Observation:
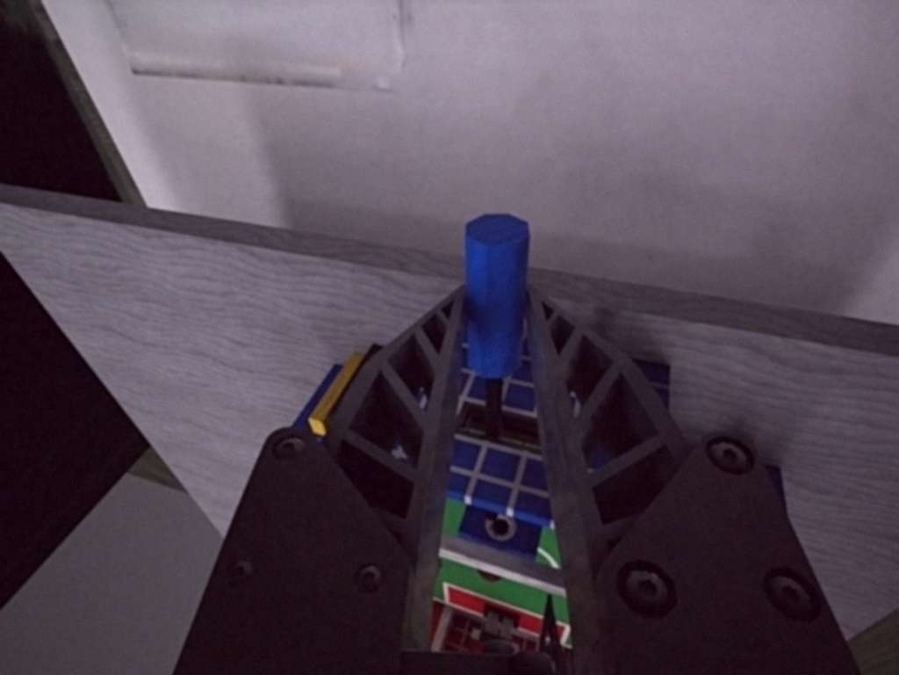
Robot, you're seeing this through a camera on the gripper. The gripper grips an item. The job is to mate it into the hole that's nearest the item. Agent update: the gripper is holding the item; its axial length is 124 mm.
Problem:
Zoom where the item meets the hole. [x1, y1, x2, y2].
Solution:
[430, 470, 530, 570]
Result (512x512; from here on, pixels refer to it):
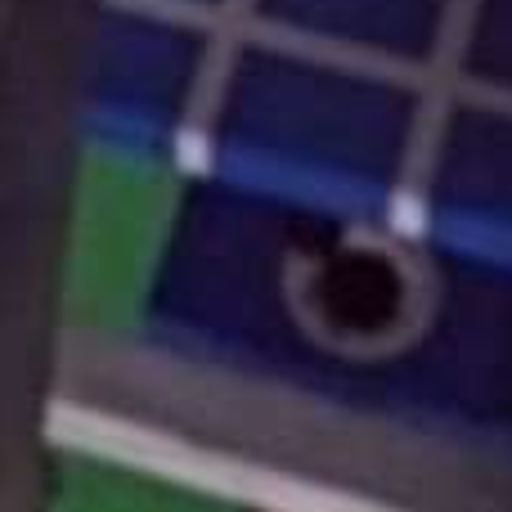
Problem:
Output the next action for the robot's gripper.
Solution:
Move the item 4 mm right and 2 mm farther from the camera. Then push it straight in.
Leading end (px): [313, 244]
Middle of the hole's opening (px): [361, 283]
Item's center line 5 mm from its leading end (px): [314, 209]
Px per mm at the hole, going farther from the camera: 12.2
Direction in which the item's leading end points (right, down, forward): [0.05, 0.75, 0.66]
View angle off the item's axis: 28.7°
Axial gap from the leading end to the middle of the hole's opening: 9 mm
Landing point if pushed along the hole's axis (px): [310, 302]
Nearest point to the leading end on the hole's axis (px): [365, 224]
